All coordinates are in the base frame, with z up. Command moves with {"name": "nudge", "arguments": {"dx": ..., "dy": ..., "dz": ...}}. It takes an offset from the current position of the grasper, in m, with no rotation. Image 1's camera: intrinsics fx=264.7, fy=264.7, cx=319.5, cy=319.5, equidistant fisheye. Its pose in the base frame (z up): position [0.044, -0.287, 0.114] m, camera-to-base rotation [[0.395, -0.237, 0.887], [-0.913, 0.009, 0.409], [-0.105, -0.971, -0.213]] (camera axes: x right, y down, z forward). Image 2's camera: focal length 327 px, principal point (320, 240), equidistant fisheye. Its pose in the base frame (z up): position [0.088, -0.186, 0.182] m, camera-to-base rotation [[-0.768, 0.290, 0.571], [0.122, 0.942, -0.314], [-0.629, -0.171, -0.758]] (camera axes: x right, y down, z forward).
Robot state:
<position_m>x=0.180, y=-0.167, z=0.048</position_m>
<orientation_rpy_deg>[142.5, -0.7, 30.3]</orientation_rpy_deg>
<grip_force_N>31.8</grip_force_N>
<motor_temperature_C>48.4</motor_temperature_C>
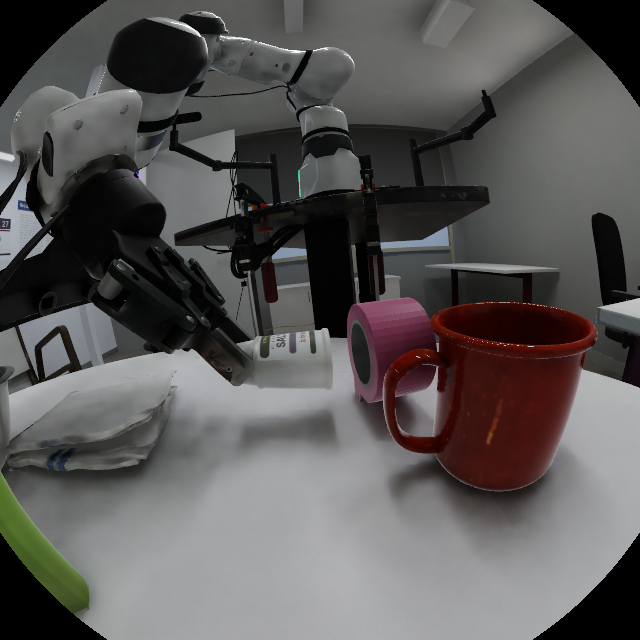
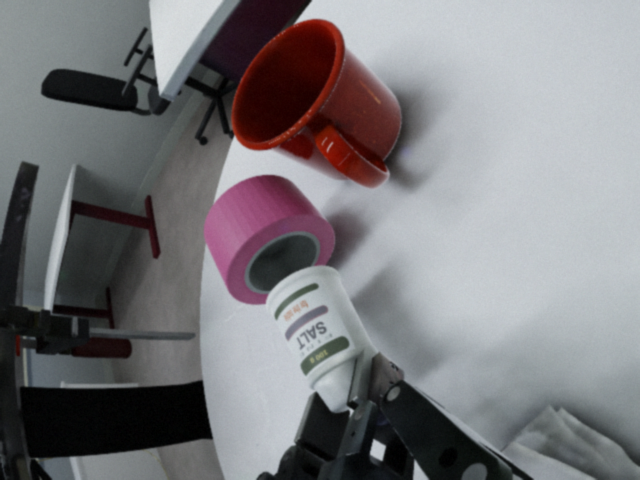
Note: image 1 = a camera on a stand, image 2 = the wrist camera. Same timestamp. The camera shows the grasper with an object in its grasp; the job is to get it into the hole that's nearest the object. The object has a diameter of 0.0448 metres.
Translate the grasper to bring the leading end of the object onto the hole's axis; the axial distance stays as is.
{"name": "nudge", "arguments": {"dx": 0.001, "dy": 0.000, "dz": 0.000}}

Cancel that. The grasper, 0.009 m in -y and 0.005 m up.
{"name": "nudge", "arguments": {"dx": 0.000, "dy": -0.009, "dz": 0.005}}

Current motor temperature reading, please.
48.4 C
